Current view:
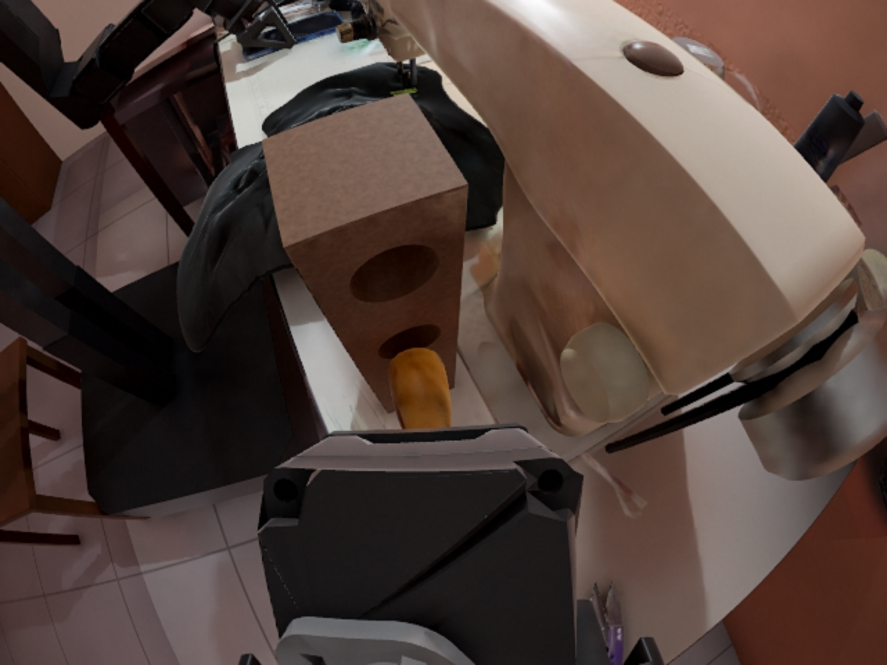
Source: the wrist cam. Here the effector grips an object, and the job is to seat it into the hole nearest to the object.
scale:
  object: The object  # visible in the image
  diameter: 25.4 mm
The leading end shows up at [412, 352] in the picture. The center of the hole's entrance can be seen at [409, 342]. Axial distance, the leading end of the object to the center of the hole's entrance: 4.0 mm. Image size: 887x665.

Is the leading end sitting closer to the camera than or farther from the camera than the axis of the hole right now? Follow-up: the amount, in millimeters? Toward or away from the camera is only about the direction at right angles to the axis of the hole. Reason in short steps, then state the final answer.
Leading end at [412, 352], hole at [409, 342]
Gap along the axis ≈ 4.0 mm
Pushed straight in, it lands at [409, 344]
Its miss has a component of 1.9 px farther from the camera
Scale that way ≈ 0.81 px/mm
Offset = 1.9 / 0.81 = 2.3 mm
=> 2.3 mm farther
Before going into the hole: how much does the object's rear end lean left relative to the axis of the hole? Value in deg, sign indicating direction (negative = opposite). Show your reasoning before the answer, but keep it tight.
Leading end at [412, 352]
30 mm back along its center line: [424, 416]
If it were straight, that would be at [437, 412]
The difference has a component of 13.4 px left
At about 2.32 px/mm, that's 13.4 / 2.32 = 5.8 mm
Its rear end leans asin(5.8 / 30) = 11° that way, so its leading end points right
=> +11
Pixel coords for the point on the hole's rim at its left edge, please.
[378, 355]
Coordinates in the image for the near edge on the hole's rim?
[404, 330]
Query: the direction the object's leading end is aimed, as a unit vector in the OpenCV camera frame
[-0.20, -0.90, 0.38]
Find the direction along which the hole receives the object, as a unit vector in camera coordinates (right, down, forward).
[-0.38, -0.85, 0.36]
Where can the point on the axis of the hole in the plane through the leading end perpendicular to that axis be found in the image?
[412, 350]
